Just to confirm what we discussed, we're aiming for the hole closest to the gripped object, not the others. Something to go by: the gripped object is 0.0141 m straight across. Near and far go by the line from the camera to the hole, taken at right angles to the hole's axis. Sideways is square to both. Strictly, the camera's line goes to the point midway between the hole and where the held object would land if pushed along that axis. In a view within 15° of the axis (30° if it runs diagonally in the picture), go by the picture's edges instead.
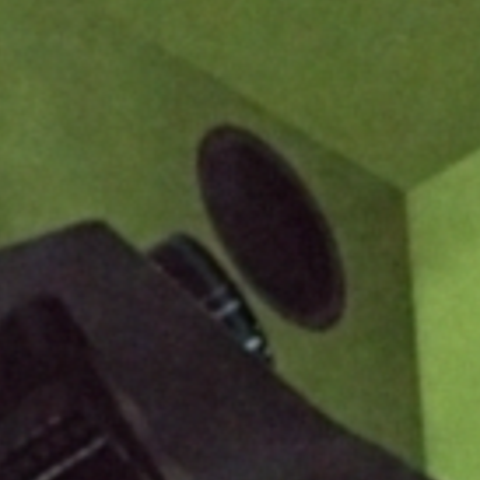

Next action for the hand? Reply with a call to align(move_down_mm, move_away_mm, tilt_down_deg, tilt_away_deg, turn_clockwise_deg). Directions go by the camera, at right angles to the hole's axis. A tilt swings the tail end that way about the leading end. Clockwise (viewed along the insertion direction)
align(-3.5, 3.5, -1, -11, 0)
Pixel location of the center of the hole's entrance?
(268, 228)
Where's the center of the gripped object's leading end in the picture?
(228, 304)
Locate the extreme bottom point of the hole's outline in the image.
(319, 313)
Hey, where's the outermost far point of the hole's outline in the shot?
(232, 251)
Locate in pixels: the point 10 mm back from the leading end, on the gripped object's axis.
(120, 372)
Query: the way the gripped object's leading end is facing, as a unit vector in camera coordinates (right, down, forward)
[0.84, -0.48, 0.24]
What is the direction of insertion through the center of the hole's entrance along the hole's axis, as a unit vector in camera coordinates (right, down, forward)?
[0.82, -0.40, 0.42]
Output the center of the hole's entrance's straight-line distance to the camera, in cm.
15.0 cm
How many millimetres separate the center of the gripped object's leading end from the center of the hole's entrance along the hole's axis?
8 mm
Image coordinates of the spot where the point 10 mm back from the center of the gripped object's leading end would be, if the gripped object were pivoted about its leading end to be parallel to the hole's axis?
(124, 366)
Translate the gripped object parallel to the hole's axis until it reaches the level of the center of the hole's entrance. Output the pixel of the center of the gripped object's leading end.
(307, 255)
